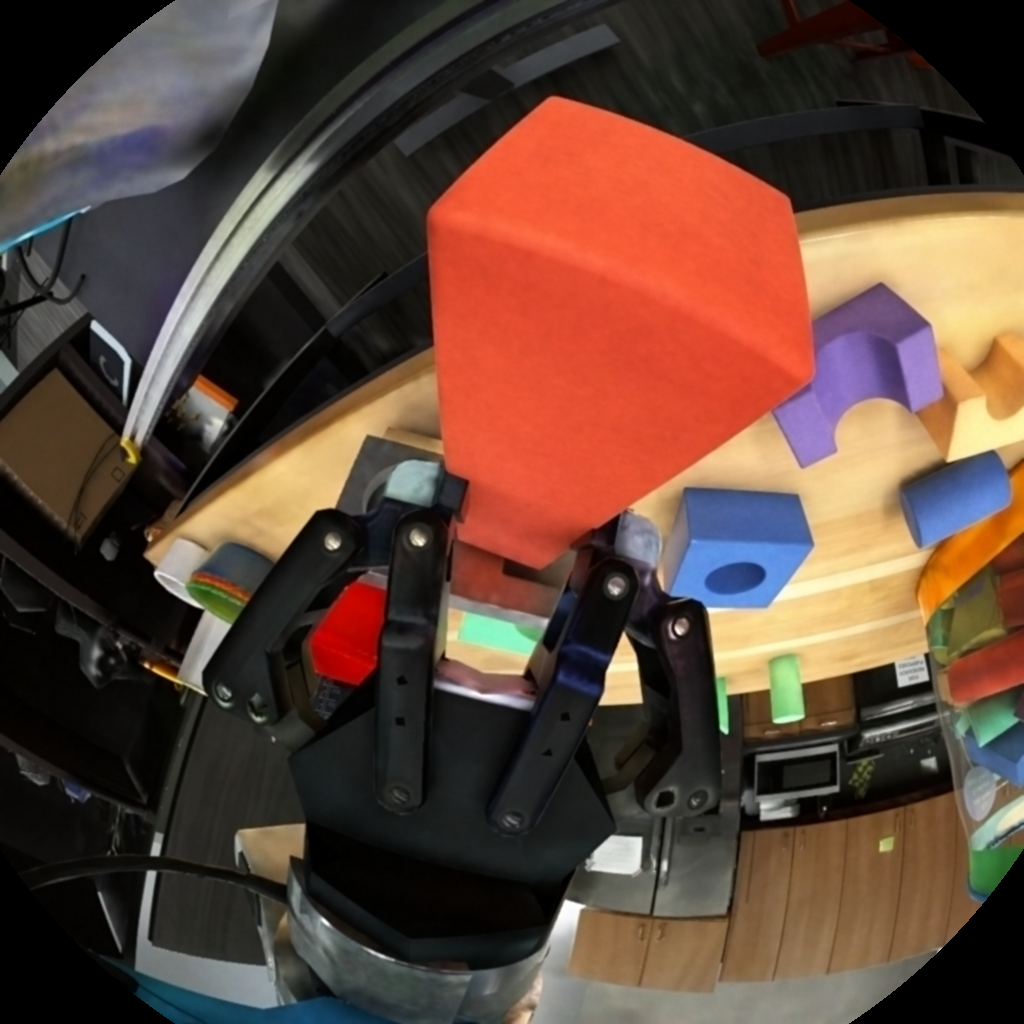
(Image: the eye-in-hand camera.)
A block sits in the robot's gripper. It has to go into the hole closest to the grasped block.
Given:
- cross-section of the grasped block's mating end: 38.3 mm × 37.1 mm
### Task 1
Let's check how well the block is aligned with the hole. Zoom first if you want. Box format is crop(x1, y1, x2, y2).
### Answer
crop(200, 120, 780, 700)
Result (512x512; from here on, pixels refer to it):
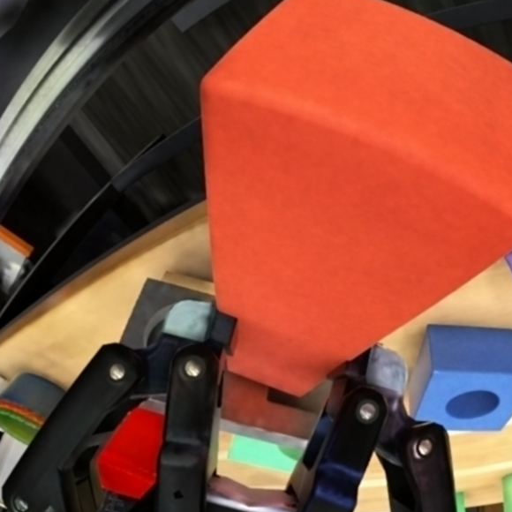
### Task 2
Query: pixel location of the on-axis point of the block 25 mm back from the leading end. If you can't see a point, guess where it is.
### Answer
[284, 333]
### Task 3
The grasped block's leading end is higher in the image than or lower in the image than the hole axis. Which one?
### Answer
higher
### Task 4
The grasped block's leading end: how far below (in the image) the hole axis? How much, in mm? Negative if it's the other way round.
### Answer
-9.8
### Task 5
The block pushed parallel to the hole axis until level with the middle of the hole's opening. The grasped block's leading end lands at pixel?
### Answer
[275, 351]
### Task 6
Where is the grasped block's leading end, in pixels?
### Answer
[277, 347]
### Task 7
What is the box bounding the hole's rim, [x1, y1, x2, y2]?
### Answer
[265, 327, 352, 419]
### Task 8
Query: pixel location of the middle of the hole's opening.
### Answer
[311, 372]
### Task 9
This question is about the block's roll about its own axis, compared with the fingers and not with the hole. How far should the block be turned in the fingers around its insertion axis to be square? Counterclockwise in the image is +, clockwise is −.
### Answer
6°
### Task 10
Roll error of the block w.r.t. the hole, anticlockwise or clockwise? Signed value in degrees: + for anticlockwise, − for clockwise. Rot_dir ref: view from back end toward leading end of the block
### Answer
-6
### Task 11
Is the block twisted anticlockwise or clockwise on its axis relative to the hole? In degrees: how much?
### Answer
6° clockwise
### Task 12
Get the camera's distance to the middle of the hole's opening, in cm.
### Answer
18.4 cm
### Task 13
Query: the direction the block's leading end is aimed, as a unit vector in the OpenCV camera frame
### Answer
[-0.11, 0.24, 0.97]
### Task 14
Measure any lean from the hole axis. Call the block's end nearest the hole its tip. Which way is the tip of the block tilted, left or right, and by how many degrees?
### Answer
Right, 5 degrees
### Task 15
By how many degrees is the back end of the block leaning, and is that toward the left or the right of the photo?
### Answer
5°, toward the left.
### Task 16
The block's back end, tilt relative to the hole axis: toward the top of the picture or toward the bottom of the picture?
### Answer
down
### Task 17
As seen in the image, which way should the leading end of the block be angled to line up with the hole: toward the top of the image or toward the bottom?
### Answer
bottom
